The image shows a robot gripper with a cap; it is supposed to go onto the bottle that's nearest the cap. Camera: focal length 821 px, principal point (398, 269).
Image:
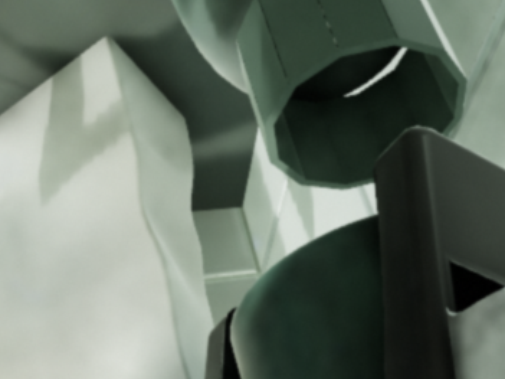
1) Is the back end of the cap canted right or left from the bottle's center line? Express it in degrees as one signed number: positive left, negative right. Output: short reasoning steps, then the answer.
Leading end at (360, 279)
10 mm back along its center line: (385, 346)
If it were straight, that would be at (383, 343)
The difference has a component of 0.2 px right
At about 7.79 px/mm, that's 0.2 / 7.79 = 0.0 mm
Its back end leans asin(0.0 / 10) = 0° that way
Final answer: 0
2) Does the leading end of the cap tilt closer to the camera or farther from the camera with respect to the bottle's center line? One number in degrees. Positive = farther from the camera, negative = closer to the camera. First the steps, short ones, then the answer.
Leading end at (360, 279)
10 mm back along its center line: (385, 346)
If it were straight, that would be at (383, 343)
The difference has a component of 3.5 px farther from the camera
At about 3.3 px/mm, that's 3.5 / 3.3 = 1.1 mm
Its back end leans asin(1.1 / 10) = 6° that way, so its leading end points closer to the camera
Final answer: -6
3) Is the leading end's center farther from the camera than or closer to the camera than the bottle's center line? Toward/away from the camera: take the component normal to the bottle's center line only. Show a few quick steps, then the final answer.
Leading end at (360, 279), bottle at (367, 121)
Gap along the axis ≈ 28.6 mm
Pushed straight on, it lands at (305, 124)
Its miss has a component of 19.7 px closer to the camera
Scale that way ≈ 4.31 px/mm
Offset = 19.7 / 4.31 = 4.6 mm
Final answer: closer
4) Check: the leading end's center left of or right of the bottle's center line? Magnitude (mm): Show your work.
Leading end at (360, 279), bottle at (367, 121)
Gap along the axis ≈ 28.6 mm
Pushed straight on, it lands at (305, 124)
Its miss has a component of 59.2 px left
Scale that way ≈ 6.52 px/mm
Offset = 59.2 / 6.52 = 9.1 mm
Final answer: left, 9.1 mm
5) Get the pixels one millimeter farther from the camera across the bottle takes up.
4.2
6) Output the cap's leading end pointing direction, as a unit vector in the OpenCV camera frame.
[-0.33, -0.86, 0.40]
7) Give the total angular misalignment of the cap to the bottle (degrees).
6 degrees
